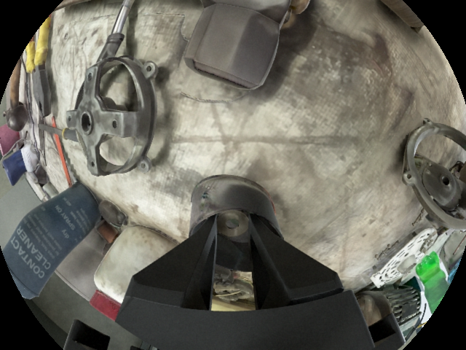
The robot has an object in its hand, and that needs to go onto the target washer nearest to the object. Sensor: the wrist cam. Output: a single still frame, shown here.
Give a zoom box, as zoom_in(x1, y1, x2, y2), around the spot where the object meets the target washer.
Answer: zoom_in(180, 150, 280, 250)
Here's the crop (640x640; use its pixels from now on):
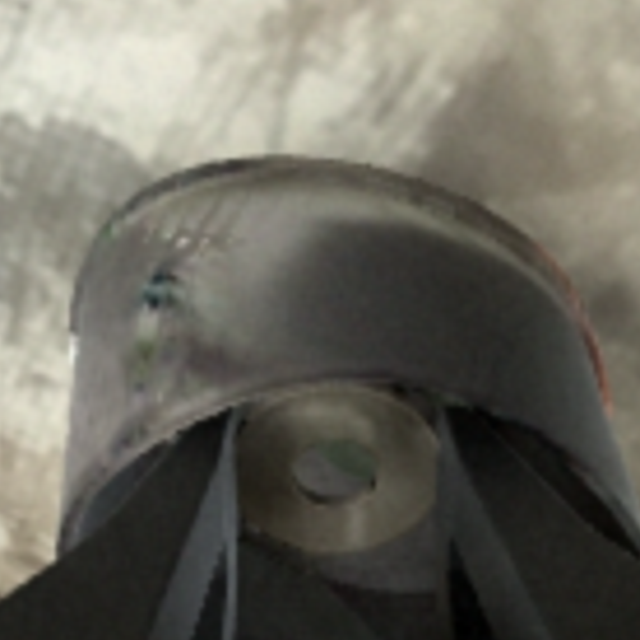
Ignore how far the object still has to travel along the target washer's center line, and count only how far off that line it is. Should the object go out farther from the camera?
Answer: Yes
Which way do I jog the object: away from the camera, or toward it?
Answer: away
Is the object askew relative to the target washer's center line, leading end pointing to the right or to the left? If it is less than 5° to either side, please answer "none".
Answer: left
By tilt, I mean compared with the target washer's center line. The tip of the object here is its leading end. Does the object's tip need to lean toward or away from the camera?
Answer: It needs to lean toward the camera.
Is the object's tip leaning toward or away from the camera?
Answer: It's leaning away from the camera.
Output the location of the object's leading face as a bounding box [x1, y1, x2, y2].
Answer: [228, 375, 442, 542]
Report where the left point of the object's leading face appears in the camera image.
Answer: (228, 453)
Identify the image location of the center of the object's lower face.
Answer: (335, 464)
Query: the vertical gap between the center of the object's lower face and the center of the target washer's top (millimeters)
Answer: 21
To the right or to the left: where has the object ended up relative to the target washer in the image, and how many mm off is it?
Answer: To the left, 6 mm
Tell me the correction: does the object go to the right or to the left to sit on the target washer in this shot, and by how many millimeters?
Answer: To the right, 6 millimeters
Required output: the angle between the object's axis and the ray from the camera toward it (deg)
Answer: 38
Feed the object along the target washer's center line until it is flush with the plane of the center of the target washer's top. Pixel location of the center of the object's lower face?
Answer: (361, 342)
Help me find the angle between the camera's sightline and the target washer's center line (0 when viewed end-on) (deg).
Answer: 43
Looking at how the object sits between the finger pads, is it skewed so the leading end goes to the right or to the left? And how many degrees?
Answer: Unclear from this view: somewhere between 32° left and 28° right. I'd look again from closer, or from another side.
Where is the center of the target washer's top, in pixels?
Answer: (395, 419)
